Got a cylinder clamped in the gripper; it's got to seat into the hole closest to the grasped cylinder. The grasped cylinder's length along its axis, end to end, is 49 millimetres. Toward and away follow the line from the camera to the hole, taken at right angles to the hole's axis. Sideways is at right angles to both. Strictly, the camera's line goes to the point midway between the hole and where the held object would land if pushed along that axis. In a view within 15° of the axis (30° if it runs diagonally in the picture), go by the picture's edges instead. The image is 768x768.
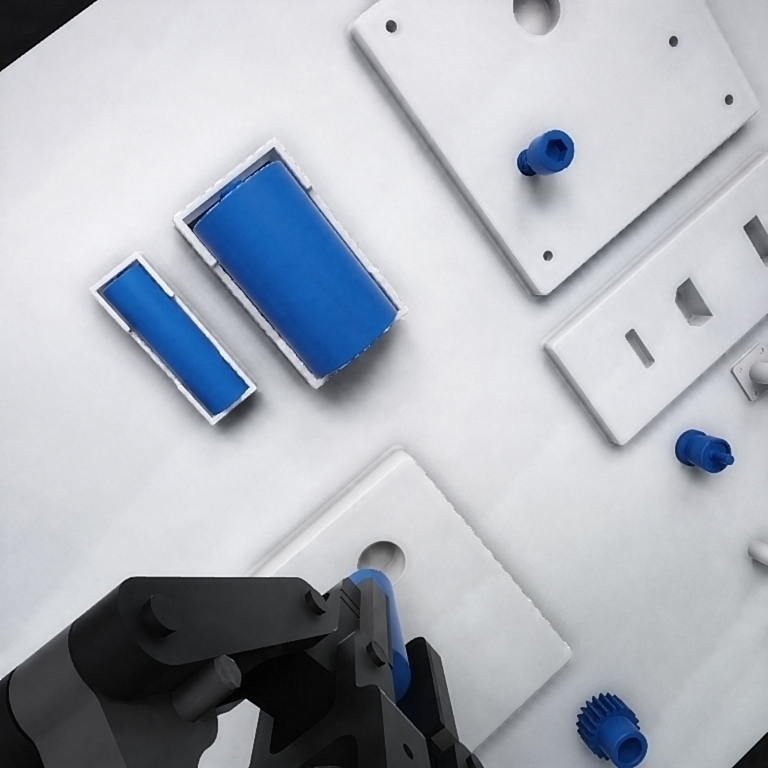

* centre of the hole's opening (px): (381, 564)
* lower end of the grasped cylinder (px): (367, 593)
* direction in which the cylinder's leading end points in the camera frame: [-0.07, -0.10, 0.99]
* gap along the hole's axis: 19.6 mm
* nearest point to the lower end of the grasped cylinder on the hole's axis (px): (396, 589)
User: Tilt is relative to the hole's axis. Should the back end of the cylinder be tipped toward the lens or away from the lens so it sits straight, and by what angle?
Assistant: Away from the lens, 6.1°
